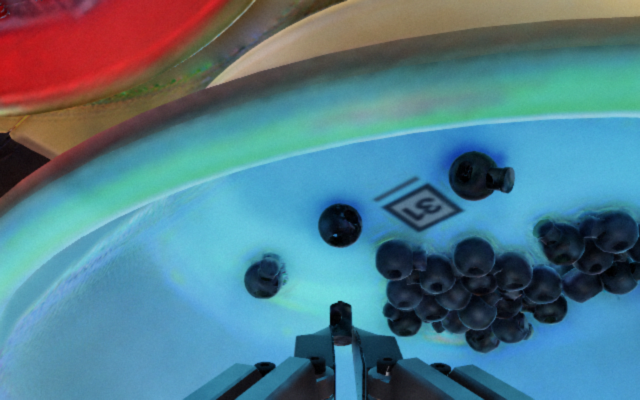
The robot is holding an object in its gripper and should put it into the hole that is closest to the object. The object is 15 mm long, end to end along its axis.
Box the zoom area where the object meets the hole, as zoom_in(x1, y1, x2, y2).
zoom_in(220, 200, 410, 390)
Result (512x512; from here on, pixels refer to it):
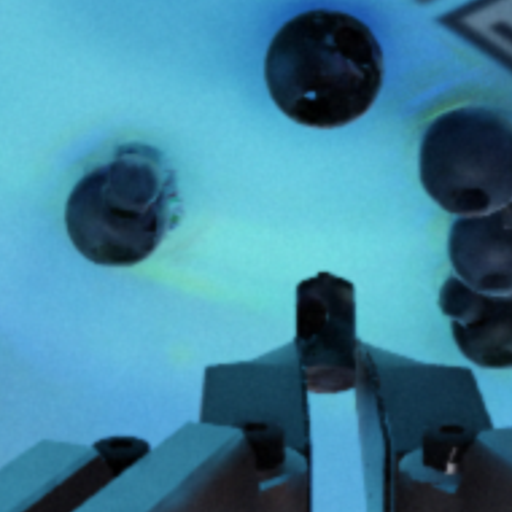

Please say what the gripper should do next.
It's lined up and straight, so push it straight in.

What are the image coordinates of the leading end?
[324, 275]

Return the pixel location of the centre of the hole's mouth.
[324, 107]

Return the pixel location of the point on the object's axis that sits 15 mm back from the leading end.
[327, 377]

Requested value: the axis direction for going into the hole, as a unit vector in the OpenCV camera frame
[0.01, -0.80, 0.60]

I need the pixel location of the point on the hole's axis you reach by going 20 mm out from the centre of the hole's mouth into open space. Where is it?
[326, 226]

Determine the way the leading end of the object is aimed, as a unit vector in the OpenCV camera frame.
[0.00, -0.80, 0.59]

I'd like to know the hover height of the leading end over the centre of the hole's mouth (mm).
27.6 mm

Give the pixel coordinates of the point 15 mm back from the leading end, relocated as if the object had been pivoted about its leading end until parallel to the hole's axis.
[326, 376]

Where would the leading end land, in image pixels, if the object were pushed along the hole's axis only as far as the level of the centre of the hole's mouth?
[322, 108]
